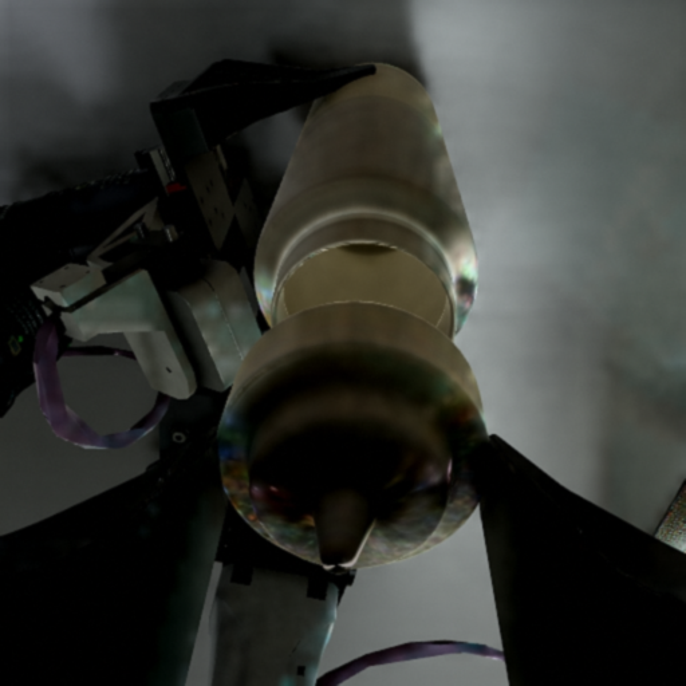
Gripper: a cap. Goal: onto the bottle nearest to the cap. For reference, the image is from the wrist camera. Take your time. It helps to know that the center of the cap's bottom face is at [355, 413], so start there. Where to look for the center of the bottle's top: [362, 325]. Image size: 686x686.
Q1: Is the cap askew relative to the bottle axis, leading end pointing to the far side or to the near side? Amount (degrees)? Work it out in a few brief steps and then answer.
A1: If it were straight, the cap would be seen about 39° from end-on
It's seen about 33° from end-on
Its rear end leans 39 - 33 = 6° to the near side, so its leading end points to the far side
So: Far side, 6°
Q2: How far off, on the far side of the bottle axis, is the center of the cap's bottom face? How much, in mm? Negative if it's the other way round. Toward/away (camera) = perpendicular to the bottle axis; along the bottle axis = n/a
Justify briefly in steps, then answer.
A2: Leading end at [355, 413], bottle at [362, 325]
Gap along the axis ≈ 35.0 mm
Pushed straight on, it lands at [359, 336]
Its miss has a component of 10.4 px to the far side
Scale that way ≈ 3.02 px/mm
Offset = 10.4 / 3.02 = 3.4 mm
So: +3.4
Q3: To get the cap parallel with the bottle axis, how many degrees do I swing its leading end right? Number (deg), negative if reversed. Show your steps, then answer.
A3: Leading end at [355, 413]
30 mm back along its center line: [349, 497]
If it were straight, that would be at [350, 507]
The difference has a component of 1.0 px left
At about 5.04 px/mm, that's 1.0 / 5.04 = 0.2 mm
Its rear end leans asin(0.2 / 30) = 0° that way
So: 0
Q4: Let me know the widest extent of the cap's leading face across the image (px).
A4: 248 px
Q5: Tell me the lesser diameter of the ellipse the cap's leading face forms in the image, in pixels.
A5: 208 px
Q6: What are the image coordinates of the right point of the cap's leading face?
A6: [479, 420]
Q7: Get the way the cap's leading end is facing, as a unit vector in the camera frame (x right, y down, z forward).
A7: [0.05, -0.46, 0.89]
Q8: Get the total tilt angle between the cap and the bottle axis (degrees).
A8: 5°
